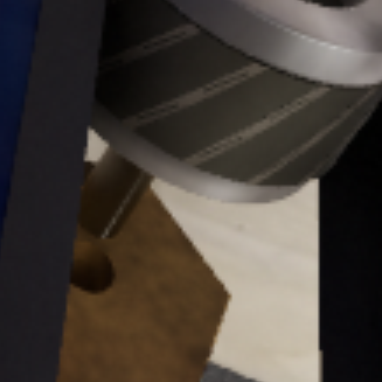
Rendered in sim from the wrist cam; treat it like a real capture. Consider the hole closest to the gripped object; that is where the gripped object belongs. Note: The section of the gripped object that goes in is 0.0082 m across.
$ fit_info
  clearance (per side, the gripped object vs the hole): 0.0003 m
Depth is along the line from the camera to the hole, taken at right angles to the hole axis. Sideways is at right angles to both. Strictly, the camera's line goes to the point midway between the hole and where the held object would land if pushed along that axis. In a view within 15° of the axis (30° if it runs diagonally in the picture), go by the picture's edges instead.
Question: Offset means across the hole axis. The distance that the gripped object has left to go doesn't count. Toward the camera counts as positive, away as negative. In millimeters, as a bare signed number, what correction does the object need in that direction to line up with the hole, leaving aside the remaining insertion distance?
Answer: 6
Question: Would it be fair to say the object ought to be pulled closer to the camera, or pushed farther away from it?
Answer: pulled
